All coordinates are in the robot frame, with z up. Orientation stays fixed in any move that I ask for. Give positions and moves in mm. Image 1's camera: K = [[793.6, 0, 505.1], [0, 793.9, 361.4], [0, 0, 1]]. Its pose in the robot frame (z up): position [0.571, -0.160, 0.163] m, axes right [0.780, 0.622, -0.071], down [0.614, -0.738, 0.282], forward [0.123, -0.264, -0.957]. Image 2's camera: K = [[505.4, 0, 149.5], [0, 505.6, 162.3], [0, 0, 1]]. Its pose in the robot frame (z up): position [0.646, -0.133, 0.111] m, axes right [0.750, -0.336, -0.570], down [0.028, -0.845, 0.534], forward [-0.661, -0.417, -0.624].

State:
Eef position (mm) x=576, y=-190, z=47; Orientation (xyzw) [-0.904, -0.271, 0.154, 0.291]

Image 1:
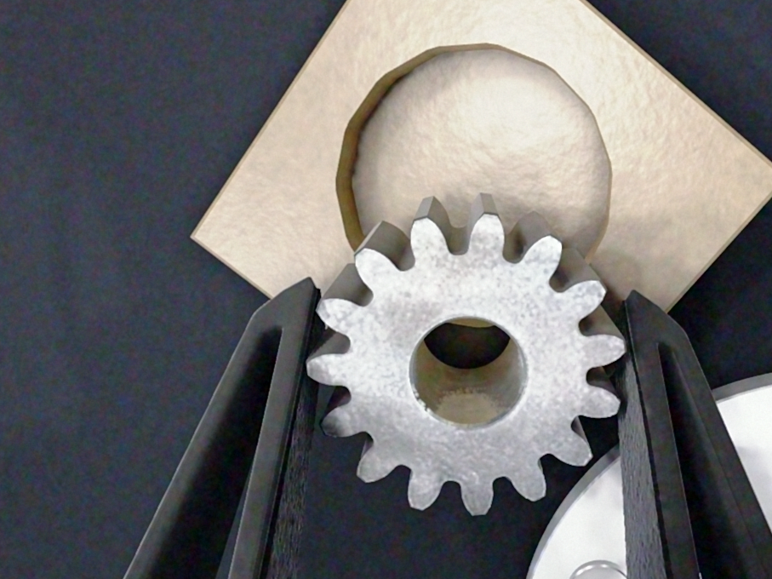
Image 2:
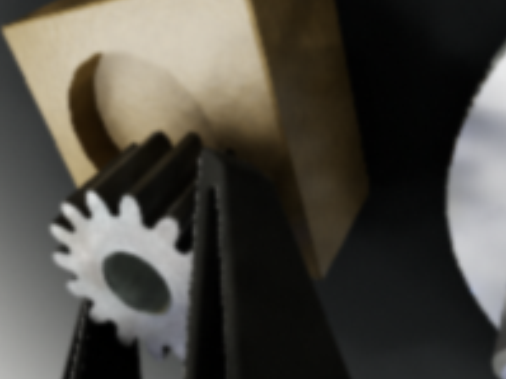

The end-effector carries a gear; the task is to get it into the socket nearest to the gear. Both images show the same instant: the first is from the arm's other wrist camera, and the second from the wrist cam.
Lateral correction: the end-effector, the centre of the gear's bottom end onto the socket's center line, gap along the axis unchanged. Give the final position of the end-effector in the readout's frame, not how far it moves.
x=564, y=-173, z=47
